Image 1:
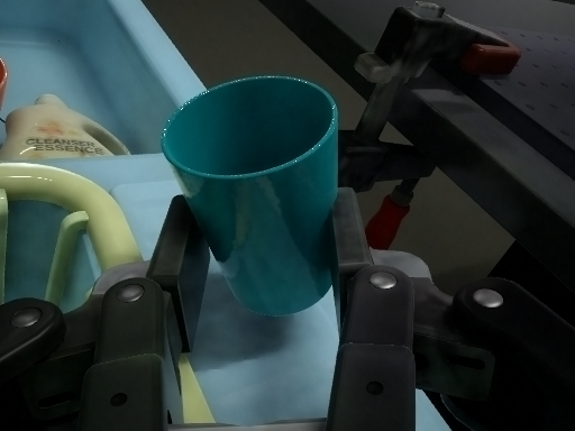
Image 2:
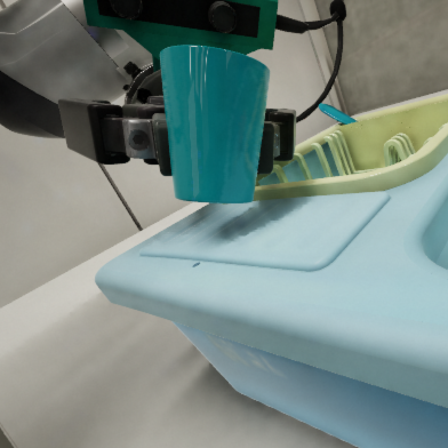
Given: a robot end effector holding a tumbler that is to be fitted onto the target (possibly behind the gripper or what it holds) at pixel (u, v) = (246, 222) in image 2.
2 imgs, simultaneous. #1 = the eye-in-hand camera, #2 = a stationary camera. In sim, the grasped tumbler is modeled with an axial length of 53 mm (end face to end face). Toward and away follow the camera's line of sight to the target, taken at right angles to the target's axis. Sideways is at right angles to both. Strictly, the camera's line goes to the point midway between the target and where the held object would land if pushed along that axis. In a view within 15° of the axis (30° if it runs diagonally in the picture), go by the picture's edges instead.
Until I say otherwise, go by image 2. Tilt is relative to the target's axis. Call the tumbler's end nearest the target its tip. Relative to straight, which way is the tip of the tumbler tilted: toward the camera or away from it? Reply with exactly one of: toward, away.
toward
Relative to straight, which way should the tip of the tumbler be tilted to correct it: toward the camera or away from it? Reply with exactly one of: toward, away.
away
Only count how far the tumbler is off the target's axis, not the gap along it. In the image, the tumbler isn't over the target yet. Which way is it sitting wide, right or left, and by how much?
Left, 7.8 mm
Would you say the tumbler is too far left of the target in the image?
Yes
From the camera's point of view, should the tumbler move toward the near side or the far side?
Toward the far side.
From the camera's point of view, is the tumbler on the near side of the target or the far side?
The near side.
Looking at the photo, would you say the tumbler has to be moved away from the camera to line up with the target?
Yes
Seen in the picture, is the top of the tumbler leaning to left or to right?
right
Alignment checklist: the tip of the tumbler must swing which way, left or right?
right
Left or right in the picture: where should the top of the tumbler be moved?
Left
